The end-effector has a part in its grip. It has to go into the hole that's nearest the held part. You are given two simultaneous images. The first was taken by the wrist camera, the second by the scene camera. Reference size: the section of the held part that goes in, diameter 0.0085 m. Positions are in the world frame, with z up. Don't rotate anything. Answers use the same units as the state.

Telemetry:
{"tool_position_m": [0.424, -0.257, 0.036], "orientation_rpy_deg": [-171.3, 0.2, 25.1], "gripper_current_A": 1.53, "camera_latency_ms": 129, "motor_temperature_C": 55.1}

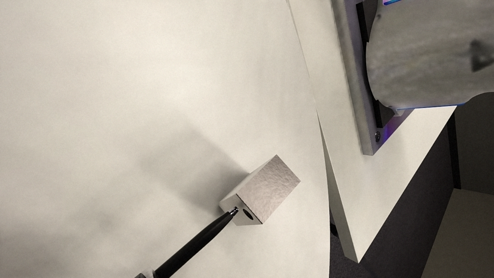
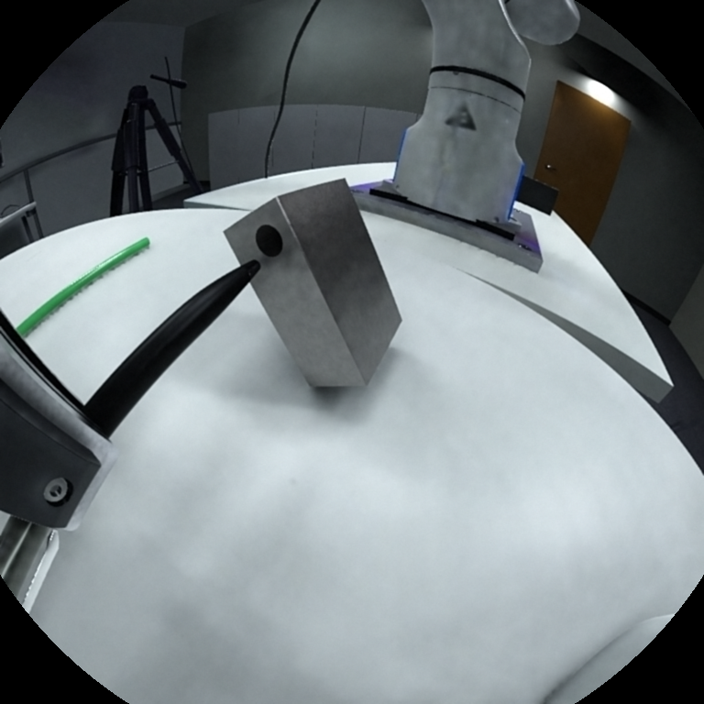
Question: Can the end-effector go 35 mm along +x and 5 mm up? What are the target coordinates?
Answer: [0.459, -0.257, 0.041]
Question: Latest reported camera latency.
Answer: 129 ms
